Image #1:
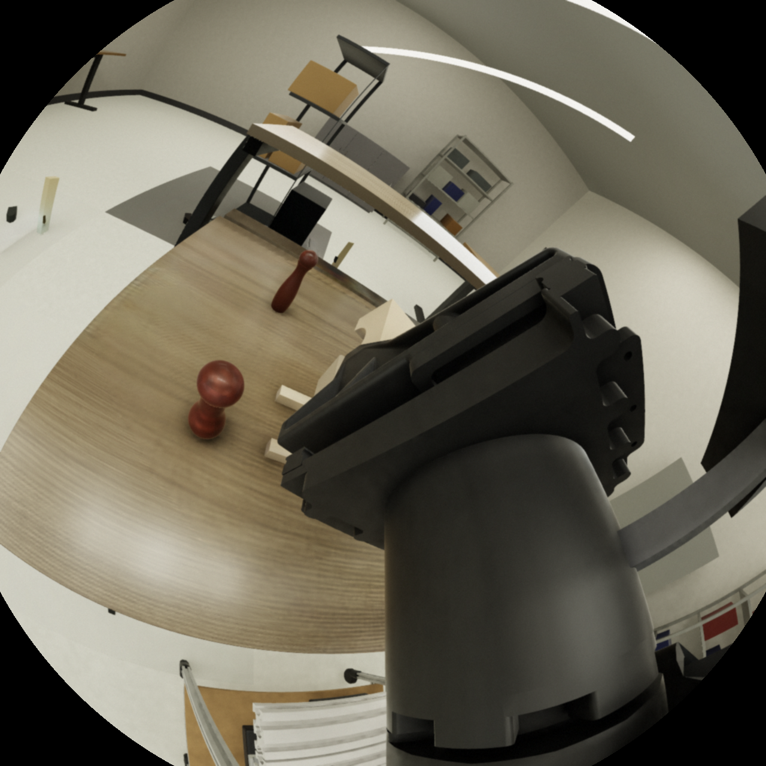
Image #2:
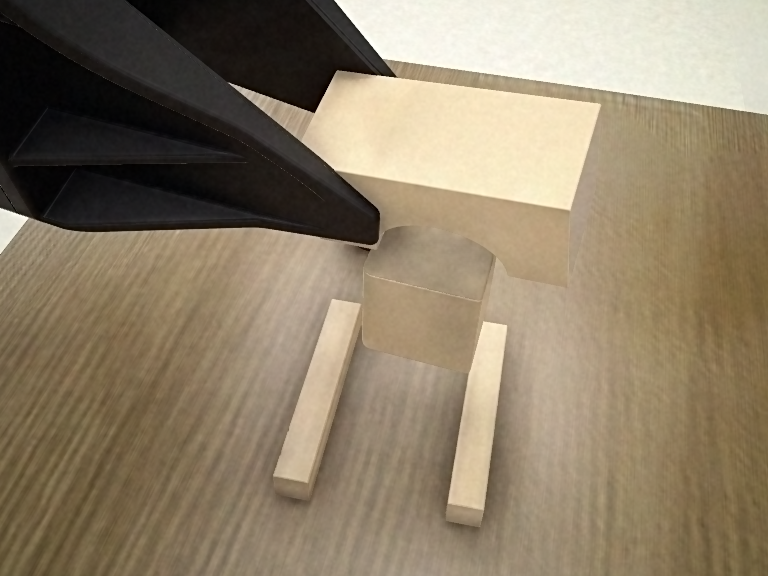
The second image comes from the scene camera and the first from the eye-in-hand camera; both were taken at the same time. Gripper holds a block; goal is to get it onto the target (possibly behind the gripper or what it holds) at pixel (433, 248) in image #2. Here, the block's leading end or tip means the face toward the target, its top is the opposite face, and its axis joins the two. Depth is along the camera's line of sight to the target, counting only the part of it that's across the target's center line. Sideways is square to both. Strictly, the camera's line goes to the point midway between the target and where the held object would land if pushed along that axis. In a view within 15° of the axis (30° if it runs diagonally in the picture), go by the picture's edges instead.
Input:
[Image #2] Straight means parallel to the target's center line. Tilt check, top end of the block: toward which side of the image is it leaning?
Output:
Left
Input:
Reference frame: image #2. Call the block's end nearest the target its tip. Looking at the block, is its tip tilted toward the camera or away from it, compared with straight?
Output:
away
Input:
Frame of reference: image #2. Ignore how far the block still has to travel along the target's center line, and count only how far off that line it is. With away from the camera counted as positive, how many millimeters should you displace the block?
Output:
-1 mm
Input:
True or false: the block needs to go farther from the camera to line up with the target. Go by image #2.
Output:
False
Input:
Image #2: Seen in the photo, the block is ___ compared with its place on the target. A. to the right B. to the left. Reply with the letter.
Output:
A
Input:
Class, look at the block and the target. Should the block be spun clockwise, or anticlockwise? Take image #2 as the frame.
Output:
anticlockwise
